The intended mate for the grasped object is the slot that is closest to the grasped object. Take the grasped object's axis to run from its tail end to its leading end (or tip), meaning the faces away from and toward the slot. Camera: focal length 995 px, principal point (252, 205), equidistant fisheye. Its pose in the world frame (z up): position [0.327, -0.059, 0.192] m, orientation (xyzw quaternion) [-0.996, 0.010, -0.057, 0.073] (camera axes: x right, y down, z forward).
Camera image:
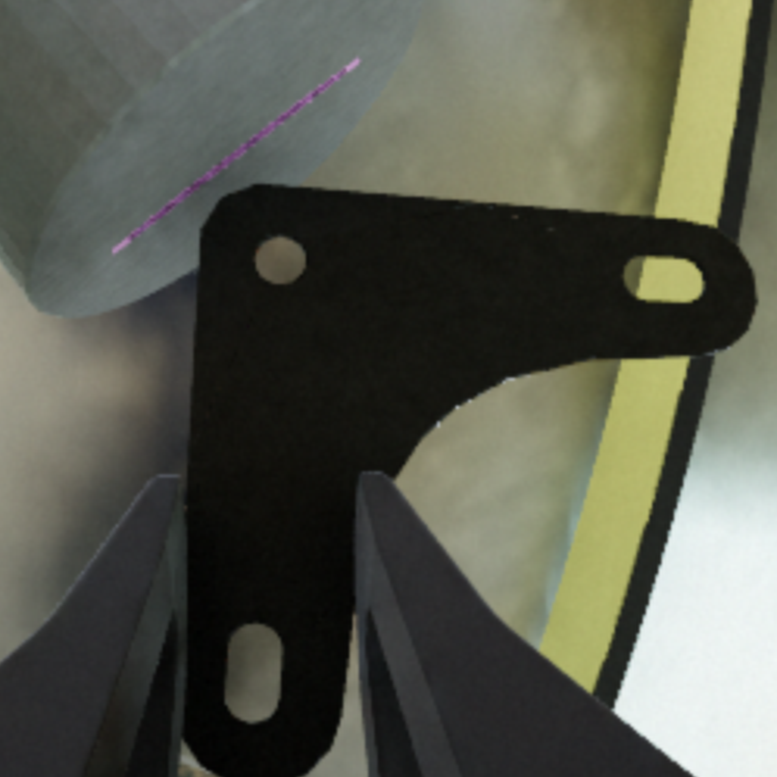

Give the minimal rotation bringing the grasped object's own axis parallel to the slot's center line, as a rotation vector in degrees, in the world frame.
[2, 1, -2]
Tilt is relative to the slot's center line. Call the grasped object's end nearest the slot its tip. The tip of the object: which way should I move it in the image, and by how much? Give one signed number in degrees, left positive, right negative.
-2°
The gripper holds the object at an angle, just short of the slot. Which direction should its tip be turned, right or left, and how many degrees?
Right, 2 degrees
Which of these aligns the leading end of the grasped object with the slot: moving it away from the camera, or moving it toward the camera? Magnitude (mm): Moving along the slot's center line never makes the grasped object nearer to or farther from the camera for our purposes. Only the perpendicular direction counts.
0.2 mm toward
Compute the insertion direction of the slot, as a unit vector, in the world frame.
[-0.59, 0.77, -0.24]
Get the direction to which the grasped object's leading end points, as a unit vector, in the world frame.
[-0.61, 0.74, -0.28]
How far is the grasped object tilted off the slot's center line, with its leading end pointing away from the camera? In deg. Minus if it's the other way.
2
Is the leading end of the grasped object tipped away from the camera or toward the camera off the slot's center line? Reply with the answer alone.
away
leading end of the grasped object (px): (221, 197)
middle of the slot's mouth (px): (239, 151)
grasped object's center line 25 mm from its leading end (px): (354, 337)
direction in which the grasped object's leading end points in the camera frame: [-0.66, -0.69, 0.31]
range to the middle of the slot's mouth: 12.9 cm
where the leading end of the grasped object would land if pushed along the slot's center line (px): (206, 181)
